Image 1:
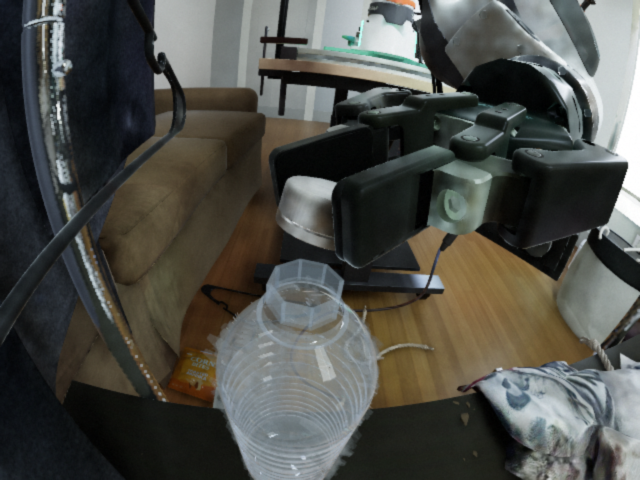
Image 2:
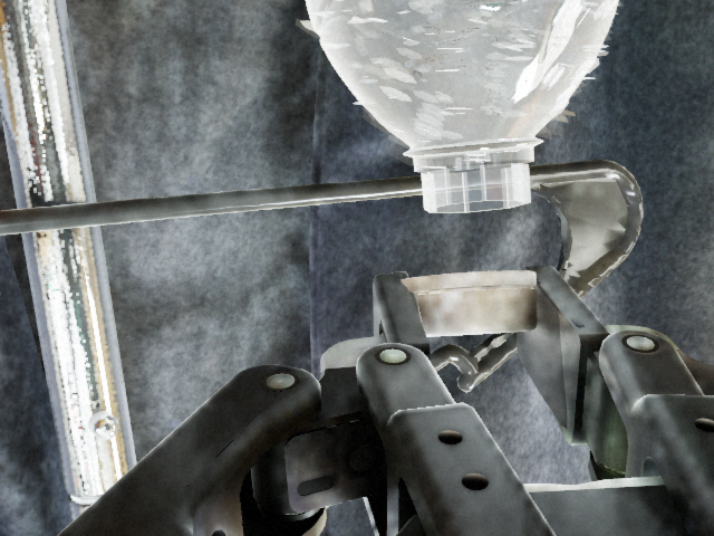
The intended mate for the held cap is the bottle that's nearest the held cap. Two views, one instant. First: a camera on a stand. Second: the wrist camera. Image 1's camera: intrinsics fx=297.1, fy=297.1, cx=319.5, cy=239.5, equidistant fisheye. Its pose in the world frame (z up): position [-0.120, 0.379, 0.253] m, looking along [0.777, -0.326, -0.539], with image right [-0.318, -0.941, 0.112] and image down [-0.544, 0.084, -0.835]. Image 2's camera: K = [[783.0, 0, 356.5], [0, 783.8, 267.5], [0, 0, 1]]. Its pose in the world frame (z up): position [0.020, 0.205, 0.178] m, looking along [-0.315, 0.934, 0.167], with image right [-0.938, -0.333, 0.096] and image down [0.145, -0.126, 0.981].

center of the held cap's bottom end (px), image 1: (323, 229)

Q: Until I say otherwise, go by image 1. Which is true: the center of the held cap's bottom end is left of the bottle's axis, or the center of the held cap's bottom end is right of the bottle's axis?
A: right
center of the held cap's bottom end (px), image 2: (466, 276)
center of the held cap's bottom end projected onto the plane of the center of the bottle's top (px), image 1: (318, 266)

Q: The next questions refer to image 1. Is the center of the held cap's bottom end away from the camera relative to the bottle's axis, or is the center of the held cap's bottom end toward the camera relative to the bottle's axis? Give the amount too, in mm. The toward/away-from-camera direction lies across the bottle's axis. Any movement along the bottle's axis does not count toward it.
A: 8.4 mm away

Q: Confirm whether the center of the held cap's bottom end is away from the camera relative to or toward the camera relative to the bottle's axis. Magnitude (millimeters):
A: 8.4 mm away
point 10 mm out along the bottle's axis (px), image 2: (479, 251)
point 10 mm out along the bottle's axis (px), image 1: (309, 254)
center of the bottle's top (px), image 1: (306, 282)
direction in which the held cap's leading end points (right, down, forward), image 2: [-0.06, -1.00, 0.08]
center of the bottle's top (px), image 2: (476, 206)
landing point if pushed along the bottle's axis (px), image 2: (461, 211)
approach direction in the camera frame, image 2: [-0.10, -0.98, -0.17]
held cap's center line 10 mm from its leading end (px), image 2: (469, 324)
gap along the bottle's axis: 13.7 mm

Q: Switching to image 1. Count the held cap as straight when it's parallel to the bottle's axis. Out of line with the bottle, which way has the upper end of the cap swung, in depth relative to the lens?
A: Away from the lens

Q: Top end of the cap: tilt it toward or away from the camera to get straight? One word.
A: toward
